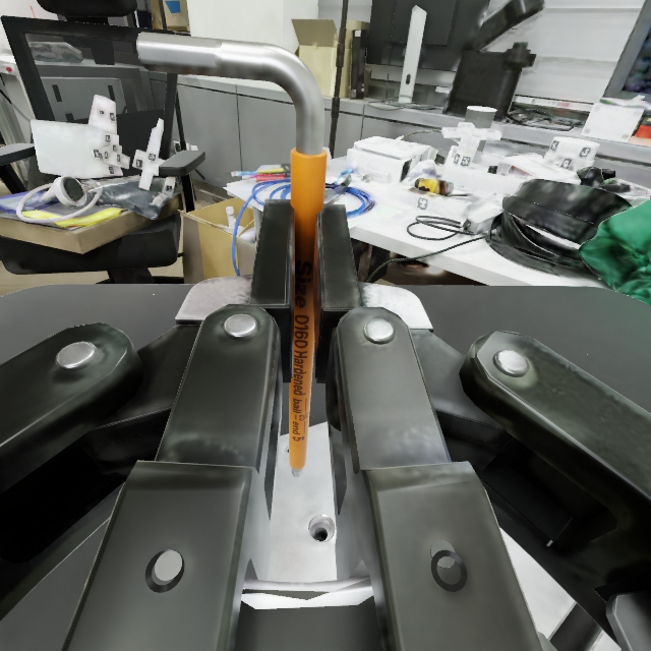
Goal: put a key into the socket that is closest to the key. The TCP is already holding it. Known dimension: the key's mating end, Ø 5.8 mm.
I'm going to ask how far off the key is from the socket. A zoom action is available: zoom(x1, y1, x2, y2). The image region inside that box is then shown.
zoom(240, 420, 380, 560)
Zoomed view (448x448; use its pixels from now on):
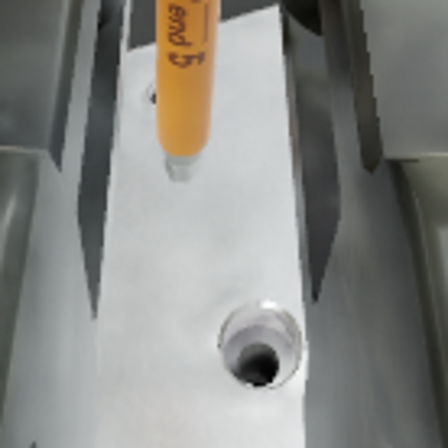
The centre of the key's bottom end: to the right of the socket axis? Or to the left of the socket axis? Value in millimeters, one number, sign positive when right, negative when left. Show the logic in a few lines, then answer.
Leading end at [182, 170], socket at [261, 344]
Gap along the axis ≈ 26.7 mm
Pushed straight in, it lands at [178, 265]
Its miss has a component of 88.8 px left
Scale that way ≈ 6.43 px/mm
Offset = 88.8 / 6.43 = 13.8 mm
Final answer: -13.8
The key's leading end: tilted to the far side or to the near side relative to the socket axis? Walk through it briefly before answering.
If it were straight, the key would be seen about 31° from end-on
It's seen about 26° from end-on
Its upper end leans 31 - 26 = 5° to the near side, so its leading end points to the far side
Final answer: far side
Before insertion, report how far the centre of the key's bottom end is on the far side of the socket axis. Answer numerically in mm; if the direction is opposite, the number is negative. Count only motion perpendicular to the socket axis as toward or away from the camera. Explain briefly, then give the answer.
Leading end at [182, 170], socket at [261, 344]
Gap along the axis ≈ 26.7 mm
Pushed straight in, it lands at [178, 265]
Its miss has a component of 72.1 px to the far side
Scale that way ≈ 6.52 px/mm
Offset = 72.1 / 6.52 = 11.1 mm
Final answer: 11.1
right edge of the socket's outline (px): [300, 347]
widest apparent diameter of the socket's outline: 82 px
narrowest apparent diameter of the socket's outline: 77 px
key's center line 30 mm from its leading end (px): [185, 58]
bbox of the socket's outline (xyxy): [222, 304, 299, 386]
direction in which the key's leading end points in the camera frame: [-0.07, 0.75, 0.66]
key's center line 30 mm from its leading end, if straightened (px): [187, 40]
